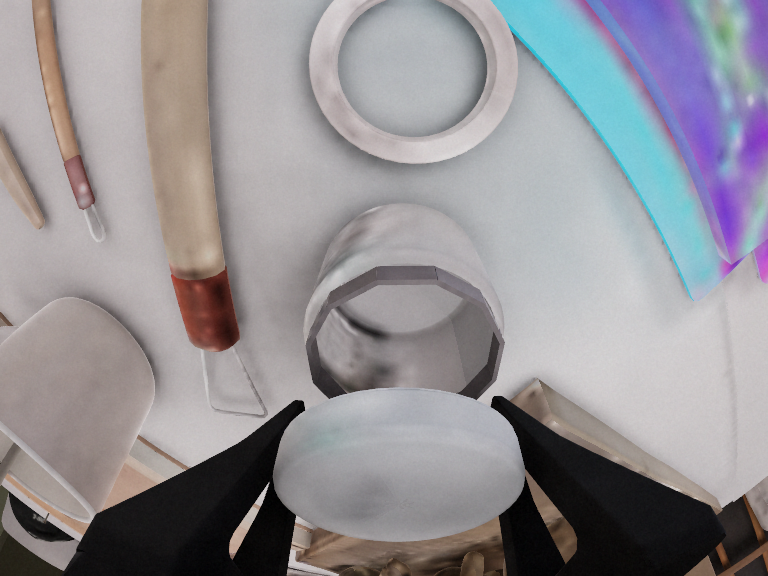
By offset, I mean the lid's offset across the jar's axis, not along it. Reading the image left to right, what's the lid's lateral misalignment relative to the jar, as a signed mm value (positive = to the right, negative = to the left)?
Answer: -2.4 mm

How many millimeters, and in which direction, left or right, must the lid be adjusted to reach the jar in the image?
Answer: 2.4 mm, right

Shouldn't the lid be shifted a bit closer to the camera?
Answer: Yes

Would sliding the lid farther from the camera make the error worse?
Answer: Yes
